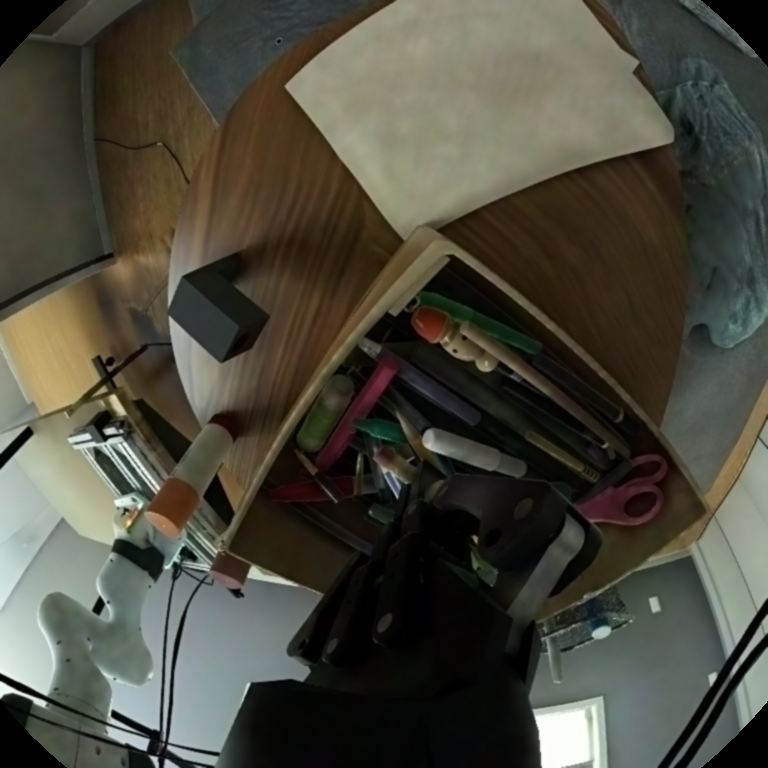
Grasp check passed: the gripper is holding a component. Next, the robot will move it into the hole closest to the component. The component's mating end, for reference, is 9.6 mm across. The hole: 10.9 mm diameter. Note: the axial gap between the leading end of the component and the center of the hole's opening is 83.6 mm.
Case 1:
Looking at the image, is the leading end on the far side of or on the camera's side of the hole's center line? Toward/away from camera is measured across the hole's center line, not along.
far side
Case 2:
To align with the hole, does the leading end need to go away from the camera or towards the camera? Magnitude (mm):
6 mm towards
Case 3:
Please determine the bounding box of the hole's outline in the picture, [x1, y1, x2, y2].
[231, 334, 247, 352]
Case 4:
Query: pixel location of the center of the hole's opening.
(239, 343)
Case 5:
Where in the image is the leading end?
(378, 451)
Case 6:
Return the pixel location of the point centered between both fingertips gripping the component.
(429, 480)
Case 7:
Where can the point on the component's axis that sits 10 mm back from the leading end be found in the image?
(394, 463)
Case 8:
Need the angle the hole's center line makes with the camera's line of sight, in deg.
71
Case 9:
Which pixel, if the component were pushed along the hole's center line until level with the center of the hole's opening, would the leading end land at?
(244, 343)
